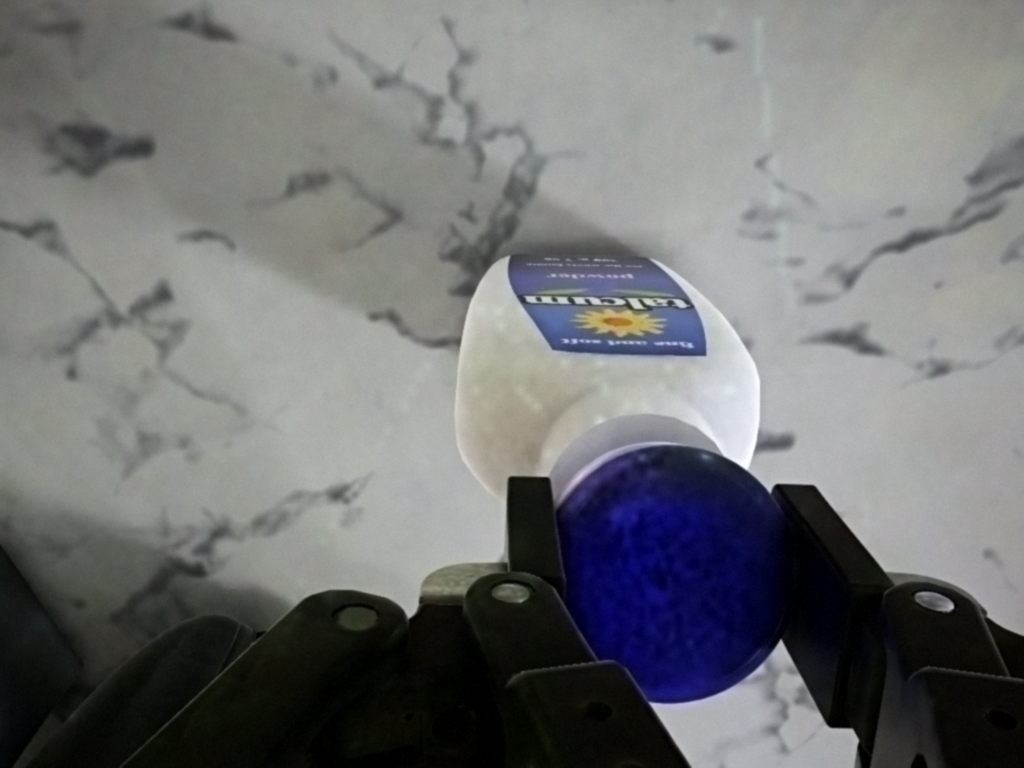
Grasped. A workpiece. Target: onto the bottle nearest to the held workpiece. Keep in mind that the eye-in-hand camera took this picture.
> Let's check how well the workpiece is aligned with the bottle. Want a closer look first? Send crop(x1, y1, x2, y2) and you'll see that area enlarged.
crop(390, 268, 890, 768)
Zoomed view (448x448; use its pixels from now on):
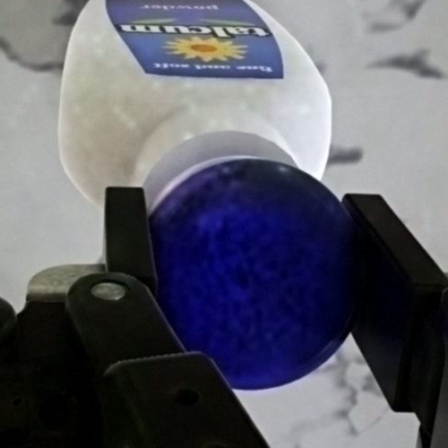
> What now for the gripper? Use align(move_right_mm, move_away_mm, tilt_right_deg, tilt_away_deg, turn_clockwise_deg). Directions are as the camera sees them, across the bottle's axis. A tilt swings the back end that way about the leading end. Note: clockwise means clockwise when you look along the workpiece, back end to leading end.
align(0.5, -0.5, -7, 18, 0)
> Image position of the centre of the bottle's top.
[223, 212]
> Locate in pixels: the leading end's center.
[237, 262]
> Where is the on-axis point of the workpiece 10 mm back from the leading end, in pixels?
[248, 270]
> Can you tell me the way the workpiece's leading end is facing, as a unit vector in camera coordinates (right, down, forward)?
[-0.04, 0.02, 1.00]
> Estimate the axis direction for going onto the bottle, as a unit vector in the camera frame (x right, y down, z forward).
[-0.03, -0.31, 0.95]
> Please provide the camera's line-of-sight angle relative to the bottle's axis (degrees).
26
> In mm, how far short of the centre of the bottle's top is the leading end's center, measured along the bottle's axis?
20.6 mm
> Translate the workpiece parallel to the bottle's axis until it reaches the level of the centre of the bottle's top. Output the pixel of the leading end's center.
[221, 215]
